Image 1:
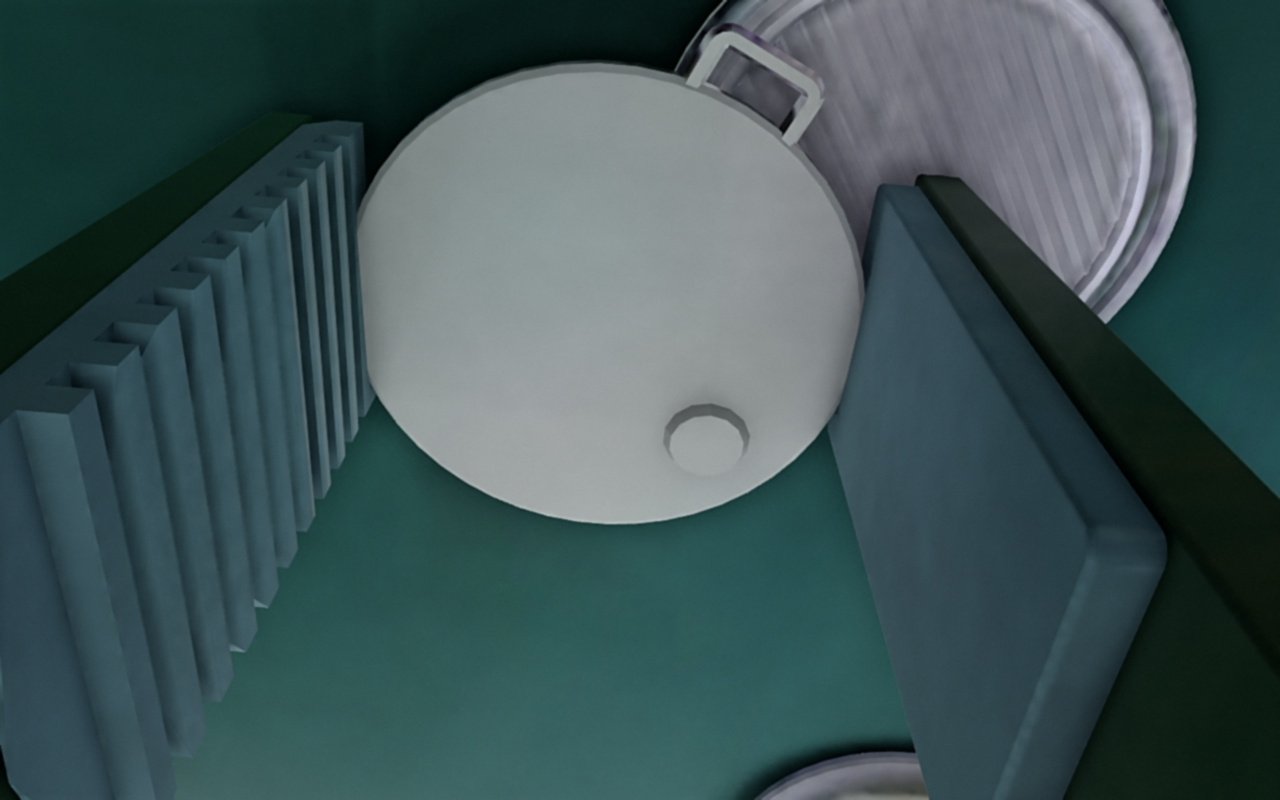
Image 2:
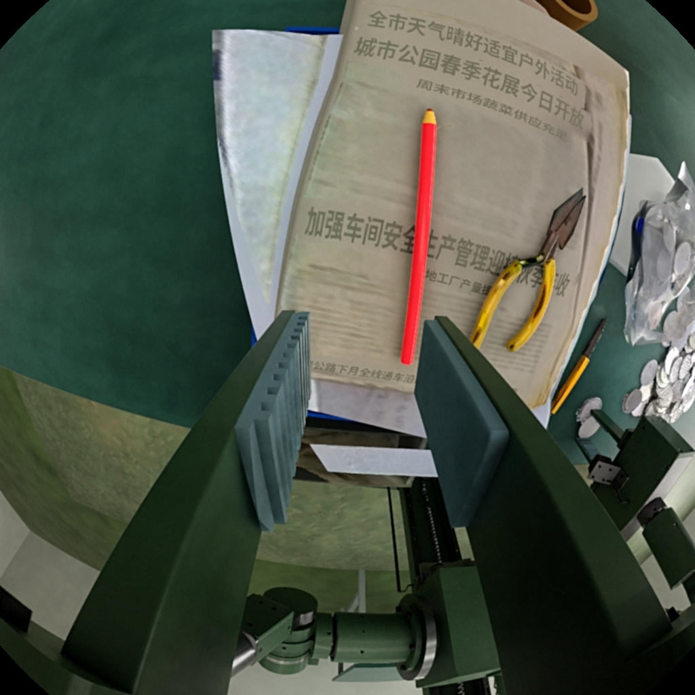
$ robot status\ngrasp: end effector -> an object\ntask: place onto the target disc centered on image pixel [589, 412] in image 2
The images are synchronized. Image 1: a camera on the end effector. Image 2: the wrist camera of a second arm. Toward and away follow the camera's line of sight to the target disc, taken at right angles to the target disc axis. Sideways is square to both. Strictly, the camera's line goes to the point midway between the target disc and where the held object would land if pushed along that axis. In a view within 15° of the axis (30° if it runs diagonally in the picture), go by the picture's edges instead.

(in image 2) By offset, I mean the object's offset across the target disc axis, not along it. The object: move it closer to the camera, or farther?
Closer

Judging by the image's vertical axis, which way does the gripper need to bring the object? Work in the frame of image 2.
Up

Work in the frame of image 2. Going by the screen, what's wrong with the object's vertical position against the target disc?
It's low
